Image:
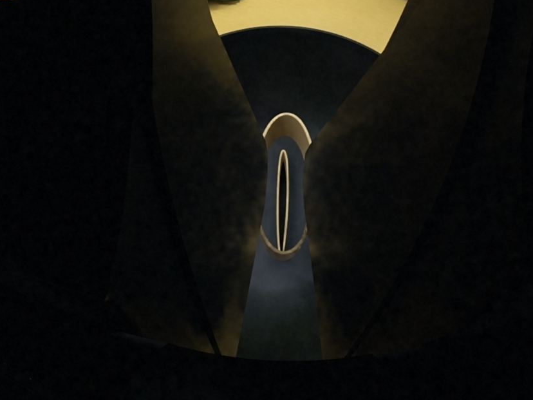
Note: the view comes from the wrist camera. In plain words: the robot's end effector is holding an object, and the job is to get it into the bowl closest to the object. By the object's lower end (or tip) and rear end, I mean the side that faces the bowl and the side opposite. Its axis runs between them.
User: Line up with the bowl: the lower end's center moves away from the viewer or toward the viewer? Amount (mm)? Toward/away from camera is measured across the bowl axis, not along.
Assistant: 7.0 mm away

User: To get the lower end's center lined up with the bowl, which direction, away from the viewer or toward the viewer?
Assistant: away

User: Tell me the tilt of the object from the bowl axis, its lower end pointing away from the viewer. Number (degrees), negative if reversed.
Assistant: -6

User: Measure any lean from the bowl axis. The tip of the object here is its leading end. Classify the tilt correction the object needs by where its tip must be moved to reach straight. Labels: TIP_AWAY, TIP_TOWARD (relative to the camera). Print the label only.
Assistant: TIP_AWAY
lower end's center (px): (283, 192)
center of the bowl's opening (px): (285, 177)
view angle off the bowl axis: 17°
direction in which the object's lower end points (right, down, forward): [0.00, 0.47, 0.88]
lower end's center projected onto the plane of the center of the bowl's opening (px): (283, 194)
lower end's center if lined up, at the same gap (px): (286, 175)
